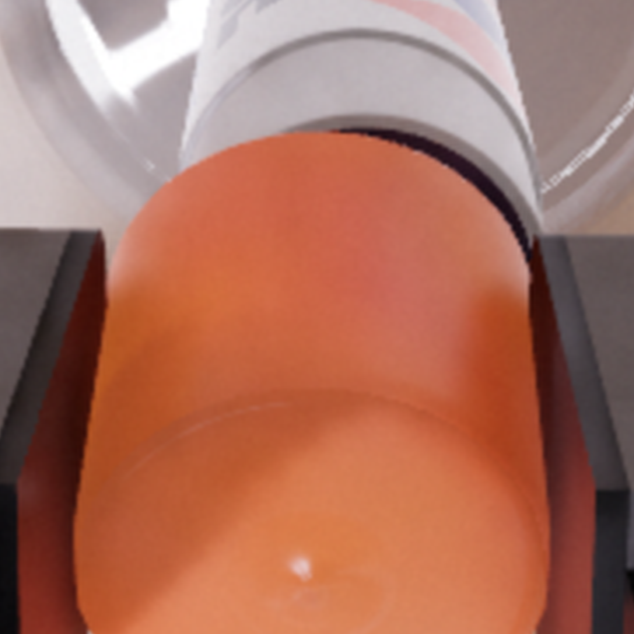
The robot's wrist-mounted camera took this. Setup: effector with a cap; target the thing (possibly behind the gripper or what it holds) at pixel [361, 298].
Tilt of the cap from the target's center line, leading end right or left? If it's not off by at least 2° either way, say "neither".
neither

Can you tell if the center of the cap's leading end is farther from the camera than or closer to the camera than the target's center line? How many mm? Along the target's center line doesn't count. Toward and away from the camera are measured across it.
Closer, 0.5 mm

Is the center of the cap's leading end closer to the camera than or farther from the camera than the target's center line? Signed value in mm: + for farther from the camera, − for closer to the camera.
-0.5

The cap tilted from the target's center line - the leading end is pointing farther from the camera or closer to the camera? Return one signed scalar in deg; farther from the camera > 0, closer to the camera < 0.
-15.1

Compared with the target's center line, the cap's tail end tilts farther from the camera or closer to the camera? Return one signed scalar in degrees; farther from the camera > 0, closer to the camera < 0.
15.1
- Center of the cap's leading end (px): x=319, y=311
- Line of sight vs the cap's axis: 36.1°
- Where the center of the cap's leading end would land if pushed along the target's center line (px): x=319, y=291
